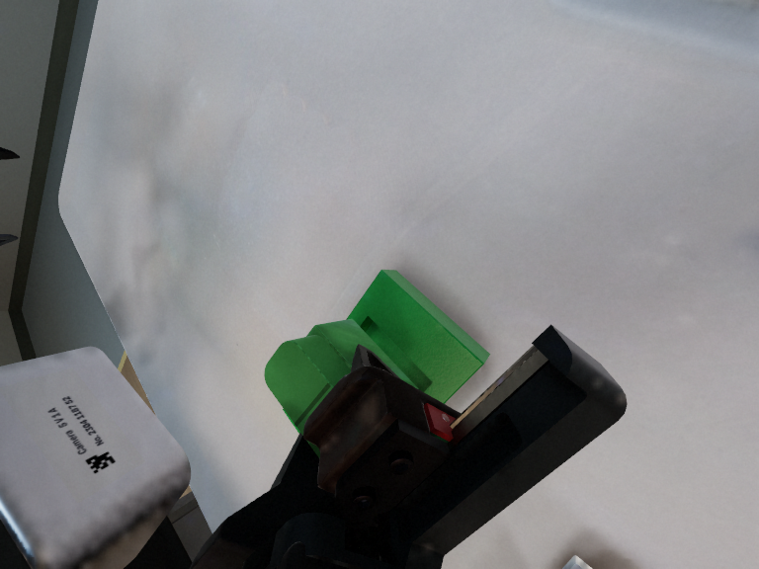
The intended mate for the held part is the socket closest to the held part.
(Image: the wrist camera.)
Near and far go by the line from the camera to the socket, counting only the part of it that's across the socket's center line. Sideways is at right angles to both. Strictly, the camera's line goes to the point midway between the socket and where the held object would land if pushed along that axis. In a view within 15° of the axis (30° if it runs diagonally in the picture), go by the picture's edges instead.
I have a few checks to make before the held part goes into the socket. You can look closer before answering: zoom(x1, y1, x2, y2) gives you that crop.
zoom(260, 210, 530, 480)
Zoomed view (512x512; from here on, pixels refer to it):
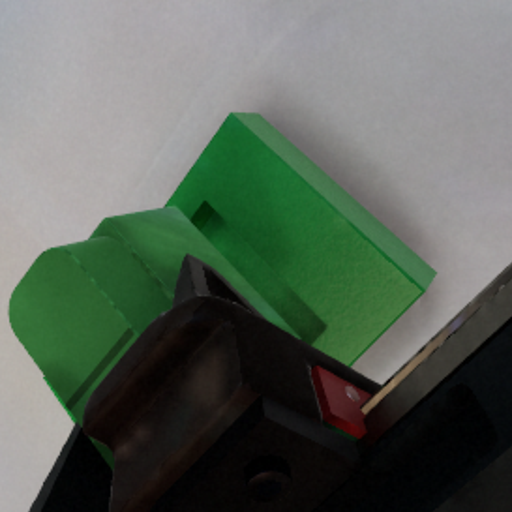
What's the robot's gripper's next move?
Tilt the held part's tail end 6 deg to the far side, pivoting on its leading end. Move the held part 0.0040 m to the far side. Then guide it straight in.
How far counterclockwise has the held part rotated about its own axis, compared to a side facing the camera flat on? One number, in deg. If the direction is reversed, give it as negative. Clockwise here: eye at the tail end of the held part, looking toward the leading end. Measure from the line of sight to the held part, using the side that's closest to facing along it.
+16
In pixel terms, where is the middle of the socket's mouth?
(238, 289)
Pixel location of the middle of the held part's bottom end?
(209, 305)
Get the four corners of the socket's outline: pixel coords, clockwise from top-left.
(204, 199), (328, 326), (273, 385), (161, 257)
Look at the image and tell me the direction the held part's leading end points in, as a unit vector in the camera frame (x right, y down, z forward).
[0.41, 0.02, 0.91]
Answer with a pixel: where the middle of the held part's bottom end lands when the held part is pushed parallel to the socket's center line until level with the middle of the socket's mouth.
(246, 285)
